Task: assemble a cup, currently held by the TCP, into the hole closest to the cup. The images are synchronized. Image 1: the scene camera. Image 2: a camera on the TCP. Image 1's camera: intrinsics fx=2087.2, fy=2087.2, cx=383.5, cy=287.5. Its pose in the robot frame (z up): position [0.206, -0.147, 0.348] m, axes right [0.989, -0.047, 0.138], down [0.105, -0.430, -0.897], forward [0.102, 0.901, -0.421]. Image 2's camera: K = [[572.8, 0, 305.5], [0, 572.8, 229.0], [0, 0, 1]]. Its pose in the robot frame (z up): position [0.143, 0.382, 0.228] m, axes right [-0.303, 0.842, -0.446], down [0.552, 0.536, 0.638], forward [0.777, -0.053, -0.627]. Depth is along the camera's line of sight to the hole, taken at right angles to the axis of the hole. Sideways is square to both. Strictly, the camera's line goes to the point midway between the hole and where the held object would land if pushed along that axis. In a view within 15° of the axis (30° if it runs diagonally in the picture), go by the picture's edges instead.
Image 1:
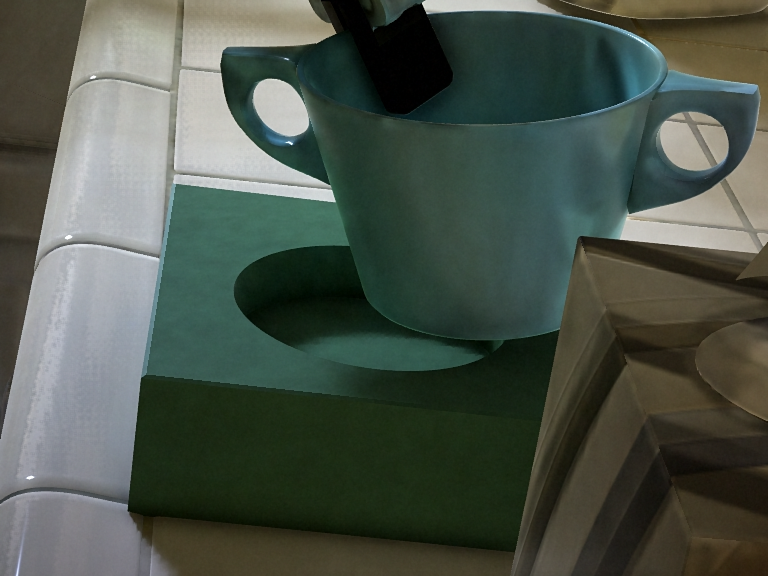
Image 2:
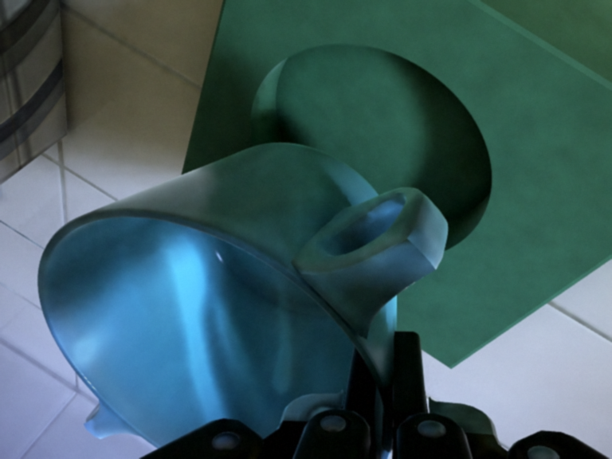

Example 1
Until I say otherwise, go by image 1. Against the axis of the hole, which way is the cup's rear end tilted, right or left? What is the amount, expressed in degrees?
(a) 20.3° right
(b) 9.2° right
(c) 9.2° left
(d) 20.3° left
c
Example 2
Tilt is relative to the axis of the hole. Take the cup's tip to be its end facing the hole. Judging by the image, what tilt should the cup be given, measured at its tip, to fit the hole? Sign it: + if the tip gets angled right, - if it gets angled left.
-9.2°
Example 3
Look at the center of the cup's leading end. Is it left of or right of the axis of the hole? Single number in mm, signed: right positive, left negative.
30.0
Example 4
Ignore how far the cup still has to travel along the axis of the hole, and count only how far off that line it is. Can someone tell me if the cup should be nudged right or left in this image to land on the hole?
It should be nudged left.
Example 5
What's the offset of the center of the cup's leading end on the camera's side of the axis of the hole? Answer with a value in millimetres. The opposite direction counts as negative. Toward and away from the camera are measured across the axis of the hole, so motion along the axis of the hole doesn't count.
1.8
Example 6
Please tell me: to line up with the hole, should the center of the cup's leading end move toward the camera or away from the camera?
away
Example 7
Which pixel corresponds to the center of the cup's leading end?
(483, 291)
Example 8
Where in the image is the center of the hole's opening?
(371, 304)
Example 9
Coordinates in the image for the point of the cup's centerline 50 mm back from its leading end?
(483, 119)
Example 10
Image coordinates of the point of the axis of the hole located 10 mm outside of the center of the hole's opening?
(376, 272)
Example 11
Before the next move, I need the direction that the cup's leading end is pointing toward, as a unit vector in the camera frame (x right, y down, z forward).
[0.02, 0.91, 0.41]
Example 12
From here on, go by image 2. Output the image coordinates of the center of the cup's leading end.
(300, 229)
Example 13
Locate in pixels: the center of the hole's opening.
(361, 164)
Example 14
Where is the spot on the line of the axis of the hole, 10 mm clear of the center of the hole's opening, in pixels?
(347, 184)
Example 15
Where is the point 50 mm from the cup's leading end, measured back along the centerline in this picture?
(230, 333)
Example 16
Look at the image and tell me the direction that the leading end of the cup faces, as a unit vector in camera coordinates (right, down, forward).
[0.37, -0.56, 0.74]
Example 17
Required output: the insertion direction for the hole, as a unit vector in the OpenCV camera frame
[0.45, -0.64, 0.63]
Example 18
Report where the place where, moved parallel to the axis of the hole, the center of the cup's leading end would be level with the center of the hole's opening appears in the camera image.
(314, 210)
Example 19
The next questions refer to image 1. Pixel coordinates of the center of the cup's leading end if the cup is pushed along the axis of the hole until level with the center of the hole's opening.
(477, 325)
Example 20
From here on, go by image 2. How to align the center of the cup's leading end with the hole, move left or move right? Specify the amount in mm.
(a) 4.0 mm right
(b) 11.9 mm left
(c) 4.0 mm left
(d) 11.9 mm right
a
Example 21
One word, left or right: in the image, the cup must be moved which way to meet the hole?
right
